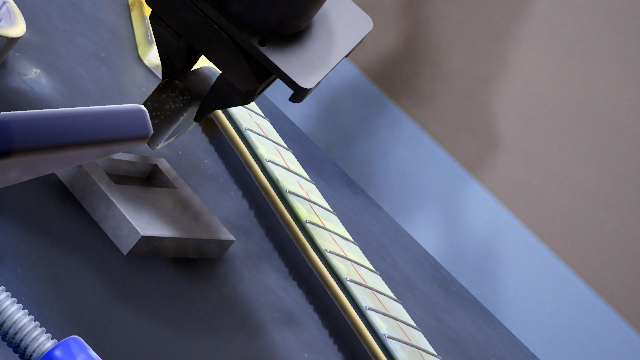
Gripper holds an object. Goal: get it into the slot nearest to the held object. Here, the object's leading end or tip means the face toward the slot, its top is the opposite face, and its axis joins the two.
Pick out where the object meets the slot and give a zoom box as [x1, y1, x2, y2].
[30, 20, 250, 240]
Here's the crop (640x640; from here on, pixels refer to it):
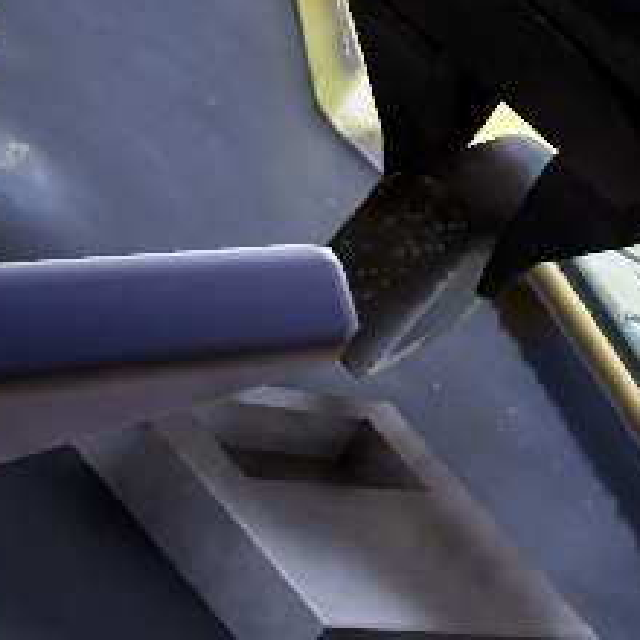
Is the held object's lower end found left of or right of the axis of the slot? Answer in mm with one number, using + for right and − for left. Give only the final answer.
-6.0
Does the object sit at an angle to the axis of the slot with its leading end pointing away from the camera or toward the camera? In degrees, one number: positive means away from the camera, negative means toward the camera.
1
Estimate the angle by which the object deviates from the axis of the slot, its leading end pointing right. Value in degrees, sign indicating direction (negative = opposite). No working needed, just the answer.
0
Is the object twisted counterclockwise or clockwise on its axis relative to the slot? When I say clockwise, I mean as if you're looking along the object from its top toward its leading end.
counterclockwise
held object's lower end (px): [374, 317]
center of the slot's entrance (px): [309, 447]
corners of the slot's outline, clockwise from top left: [173, 393], [368, 419], [437, 497], [245, 477]
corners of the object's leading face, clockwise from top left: [274, 303], [388, 256], [467, 329], [360, 382]
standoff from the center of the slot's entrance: 26.4 mm
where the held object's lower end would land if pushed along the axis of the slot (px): [284, 425]
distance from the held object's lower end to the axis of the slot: 6.0 mm
